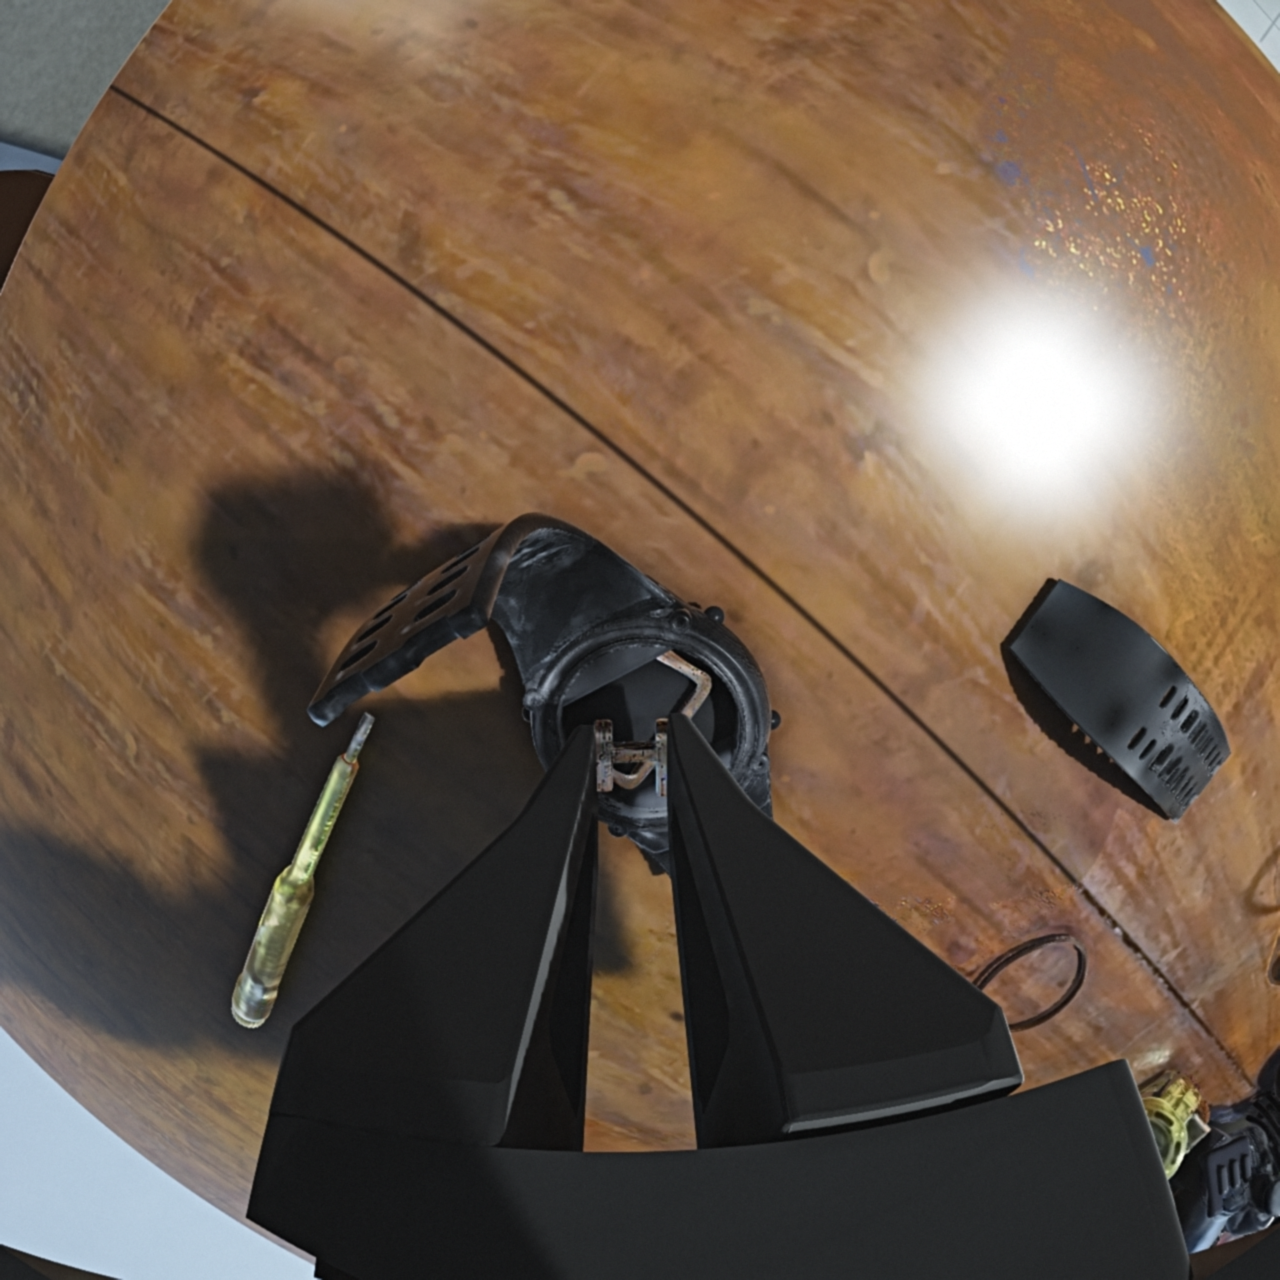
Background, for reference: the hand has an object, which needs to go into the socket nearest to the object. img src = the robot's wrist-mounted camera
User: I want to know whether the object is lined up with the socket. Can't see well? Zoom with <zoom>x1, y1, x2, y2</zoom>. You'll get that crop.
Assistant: <zoom>430, 510, 850, 930</zoom>
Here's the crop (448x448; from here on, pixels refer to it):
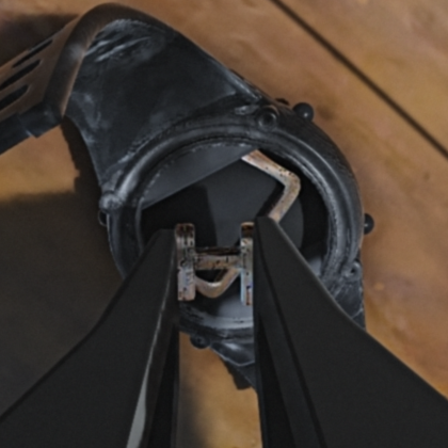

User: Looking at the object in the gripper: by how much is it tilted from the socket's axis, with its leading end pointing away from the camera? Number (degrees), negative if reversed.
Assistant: 5

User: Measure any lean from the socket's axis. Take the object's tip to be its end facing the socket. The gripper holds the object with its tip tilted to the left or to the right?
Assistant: The tip is tilted to the left.

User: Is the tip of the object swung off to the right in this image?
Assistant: No.

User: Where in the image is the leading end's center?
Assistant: (217, 260)

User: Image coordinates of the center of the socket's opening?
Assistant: (231, 239)

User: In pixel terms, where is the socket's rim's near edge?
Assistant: (250, 144)

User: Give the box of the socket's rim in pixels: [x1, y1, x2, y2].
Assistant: [133, 143, 331, 324]

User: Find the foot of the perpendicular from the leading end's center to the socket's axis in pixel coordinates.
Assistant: (226, 262)

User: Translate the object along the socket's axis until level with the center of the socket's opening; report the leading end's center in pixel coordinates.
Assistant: (222, 237)

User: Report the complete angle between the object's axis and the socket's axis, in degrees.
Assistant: 7°
